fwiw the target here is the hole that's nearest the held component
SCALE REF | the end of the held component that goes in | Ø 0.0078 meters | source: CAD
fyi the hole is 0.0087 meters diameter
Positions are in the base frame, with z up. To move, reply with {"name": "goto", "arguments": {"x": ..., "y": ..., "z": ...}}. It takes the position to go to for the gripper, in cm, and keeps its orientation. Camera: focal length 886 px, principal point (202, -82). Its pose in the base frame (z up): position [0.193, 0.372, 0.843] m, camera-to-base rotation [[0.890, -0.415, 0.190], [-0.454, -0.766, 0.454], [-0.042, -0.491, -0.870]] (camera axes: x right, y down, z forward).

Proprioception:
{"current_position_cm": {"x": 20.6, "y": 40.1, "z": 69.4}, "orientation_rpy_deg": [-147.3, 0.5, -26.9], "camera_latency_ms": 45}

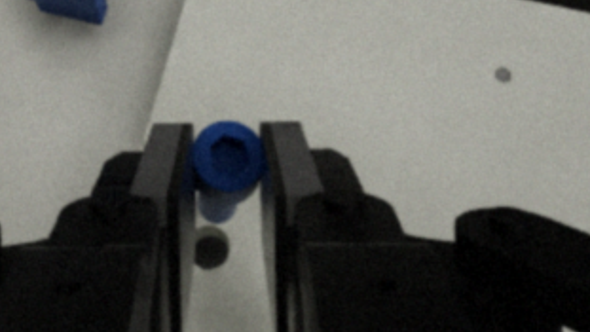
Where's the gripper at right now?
{"x": 20.6, "y": 40.1, "z": 69.4}

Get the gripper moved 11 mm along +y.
{"name": "goto", "arguments": {"x": 20.6, "y": 41.2, "z": 69.4}}
